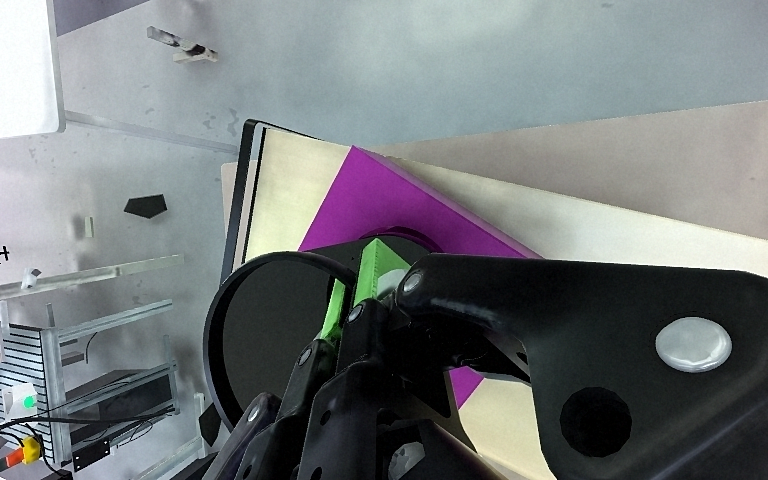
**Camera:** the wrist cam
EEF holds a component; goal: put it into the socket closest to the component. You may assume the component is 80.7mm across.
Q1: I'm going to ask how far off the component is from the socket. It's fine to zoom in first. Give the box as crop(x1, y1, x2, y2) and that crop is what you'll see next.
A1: crop(200, 150, 530, 480)
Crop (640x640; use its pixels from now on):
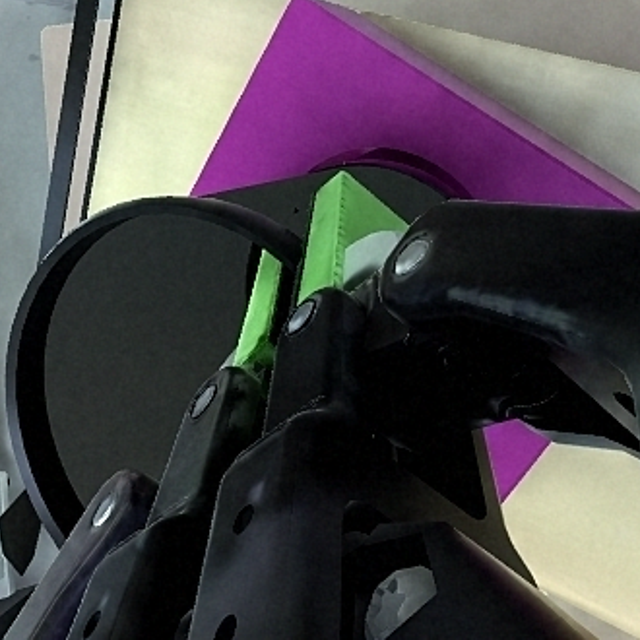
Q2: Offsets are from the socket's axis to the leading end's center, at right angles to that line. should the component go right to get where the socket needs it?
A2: no
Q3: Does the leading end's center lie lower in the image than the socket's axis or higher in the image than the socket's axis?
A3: Lower
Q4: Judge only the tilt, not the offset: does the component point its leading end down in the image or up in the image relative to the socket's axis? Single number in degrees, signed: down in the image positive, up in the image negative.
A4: 0
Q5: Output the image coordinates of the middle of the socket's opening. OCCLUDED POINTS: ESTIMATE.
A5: (377, 272)
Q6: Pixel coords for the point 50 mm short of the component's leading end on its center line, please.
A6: (299, 344)
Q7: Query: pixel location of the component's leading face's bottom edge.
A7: (374, 423)
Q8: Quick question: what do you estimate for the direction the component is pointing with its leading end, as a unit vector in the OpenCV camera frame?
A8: [0.38, -0.08, 0.92]
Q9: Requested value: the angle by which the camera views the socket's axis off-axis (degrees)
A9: 24°
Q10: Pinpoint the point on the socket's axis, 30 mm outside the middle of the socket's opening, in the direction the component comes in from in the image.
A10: (339, 294)
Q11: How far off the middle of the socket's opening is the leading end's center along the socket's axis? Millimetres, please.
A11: 17.7 mm
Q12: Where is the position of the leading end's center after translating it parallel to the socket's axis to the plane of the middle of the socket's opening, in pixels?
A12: (394, 280)
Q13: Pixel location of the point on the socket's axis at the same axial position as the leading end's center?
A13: (356, 284)
